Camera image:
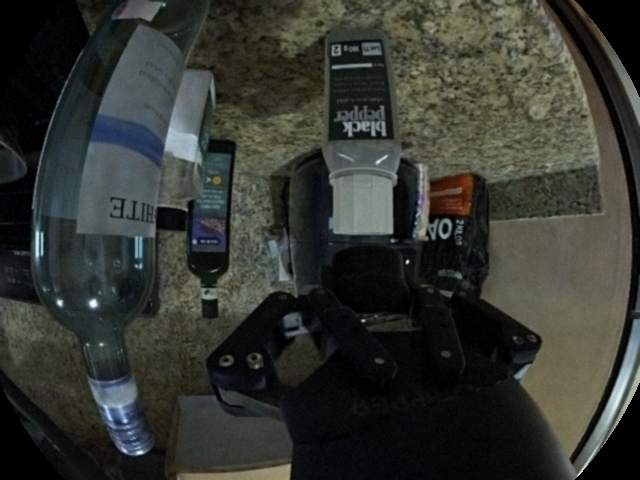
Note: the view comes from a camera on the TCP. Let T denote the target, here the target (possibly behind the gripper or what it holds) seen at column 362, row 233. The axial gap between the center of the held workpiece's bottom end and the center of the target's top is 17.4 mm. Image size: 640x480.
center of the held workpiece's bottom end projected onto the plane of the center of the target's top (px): [367, 232]
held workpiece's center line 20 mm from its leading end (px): [368, 289]
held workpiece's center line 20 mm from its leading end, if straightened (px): [365, 289]
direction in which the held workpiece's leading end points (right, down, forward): [0.02, -0.90, 0.44]
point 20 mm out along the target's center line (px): [362, 262]
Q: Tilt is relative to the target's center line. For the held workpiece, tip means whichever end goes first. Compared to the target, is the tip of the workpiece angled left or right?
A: Left.
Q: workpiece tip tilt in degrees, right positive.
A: -4
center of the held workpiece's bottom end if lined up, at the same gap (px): [362, 258]
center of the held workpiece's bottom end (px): [366, 259]
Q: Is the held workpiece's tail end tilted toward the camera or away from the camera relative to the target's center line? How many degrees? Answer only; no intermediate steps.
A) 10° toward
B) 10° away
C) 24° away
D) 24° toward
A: D
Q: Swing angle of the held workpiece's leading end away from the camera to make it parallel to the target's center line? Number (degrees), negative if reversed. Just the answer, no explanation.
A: -24
